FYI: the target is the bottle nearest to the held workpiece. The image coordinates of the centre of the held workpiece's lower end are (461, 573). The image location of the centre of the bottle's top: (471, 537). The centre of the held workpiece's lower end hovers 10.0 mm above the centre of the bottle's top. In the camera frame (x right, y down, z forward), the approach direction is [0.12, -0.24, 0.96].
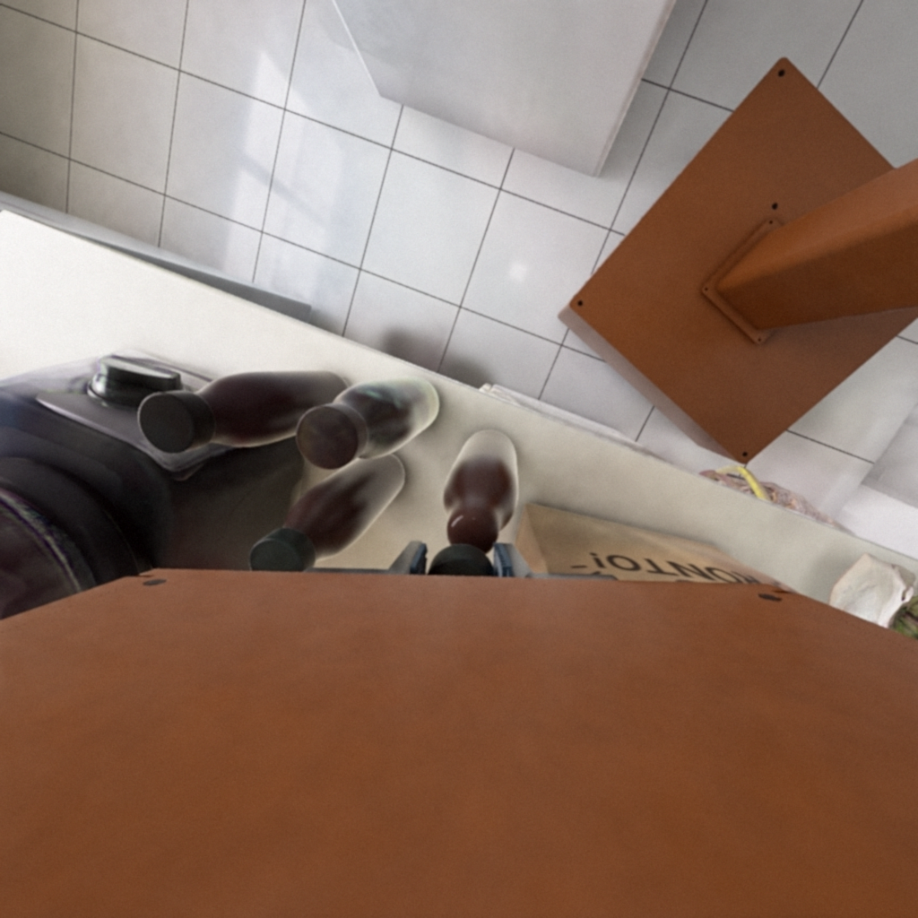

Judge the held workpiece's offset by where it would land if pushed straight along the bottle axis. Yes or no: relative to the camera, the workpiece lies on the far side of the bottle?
Yes
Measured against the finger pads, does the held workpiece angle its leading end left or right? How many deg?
Can't tell exactly from this view: probably between 24.0 degrees left and 36.0 degrees right. I'd look again from closer, or from another side.
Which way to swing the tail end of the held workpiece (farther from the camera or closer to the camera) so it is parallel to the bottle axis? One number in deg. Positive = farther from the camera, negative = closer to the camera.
1.1
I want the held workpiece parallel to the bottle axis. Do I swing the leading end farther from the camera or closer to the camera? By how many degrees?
closer, 1.1 degrees
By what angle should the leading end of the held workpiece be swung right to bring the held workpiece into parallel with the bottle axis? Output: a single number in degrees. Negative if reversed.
0.8
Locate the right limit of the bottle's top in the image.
(492, 542)
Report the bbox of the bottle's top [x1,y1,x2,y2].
[450, 517, 492, 557]
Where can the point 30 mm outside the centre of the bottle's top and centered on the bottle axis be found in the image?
(464, 569)
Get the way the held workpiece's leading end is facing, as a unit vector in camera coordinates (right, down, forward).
[0.11, -0.23, 0.97]
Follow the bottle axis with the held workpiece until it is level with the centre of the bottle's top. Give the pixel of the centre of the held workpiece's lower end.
(464, 563)
